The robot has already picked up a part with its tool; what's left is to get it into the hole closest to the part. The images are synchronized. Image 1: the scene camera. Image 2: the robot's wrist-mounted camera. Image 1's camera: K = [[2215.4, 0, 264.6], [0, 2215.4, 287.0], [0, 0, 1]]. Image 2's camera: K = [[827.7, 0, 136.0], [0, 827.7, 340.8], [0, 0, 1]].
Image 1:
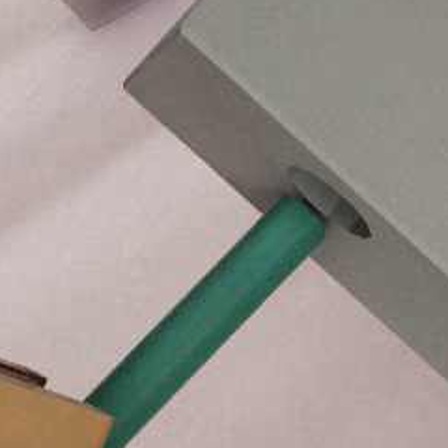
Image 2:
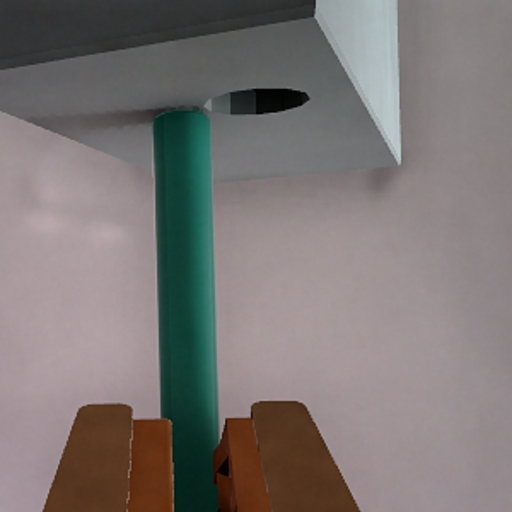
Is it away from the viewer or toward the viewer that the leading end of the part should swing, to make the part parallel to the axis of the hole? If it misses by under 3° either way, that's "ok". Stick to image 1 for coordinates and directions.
ok
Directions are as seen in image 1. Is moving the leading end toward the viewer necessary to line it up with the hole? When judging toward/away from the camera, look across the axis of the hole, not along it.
Yes
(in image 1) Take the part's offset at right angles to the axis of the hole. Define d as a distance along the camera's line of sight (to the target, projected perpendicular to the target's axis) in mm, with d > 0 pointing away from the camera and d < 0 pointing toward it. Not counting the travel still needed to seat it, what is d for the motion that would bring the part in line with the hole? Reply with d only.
-6.5
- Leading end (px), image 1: [306, 214]
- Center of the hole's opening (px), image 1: [329, 202]
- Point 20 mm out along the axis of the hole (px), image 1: [165, 393]
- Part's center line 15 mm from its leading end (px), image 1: [180, 344]
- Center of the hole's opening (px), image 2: [256, 102]
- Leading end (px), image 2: [180, 117]
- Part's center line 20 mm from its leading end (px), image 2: [187, 352]
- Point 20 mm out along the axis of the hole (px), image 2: [264, 346]
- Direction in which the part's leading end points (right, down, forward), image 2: [-0.03, -1.00, 0.03]
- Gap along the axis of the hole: 0.4 mm
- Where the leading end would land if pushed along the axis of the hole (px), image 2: [180, 112]
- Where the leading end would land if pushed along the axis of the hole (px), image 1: [309, 210]
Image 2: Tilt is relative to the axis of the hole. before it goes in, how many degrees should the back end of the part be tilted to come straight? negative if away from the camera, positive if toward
-4°
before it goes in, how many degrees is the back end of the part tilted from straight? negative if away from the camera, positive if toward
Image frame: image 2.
+4°
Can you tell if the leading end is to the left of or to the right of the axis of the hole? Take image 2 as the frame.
Left
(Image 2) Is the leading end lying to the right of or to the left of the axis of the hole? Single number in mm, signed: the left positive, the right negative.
6.3
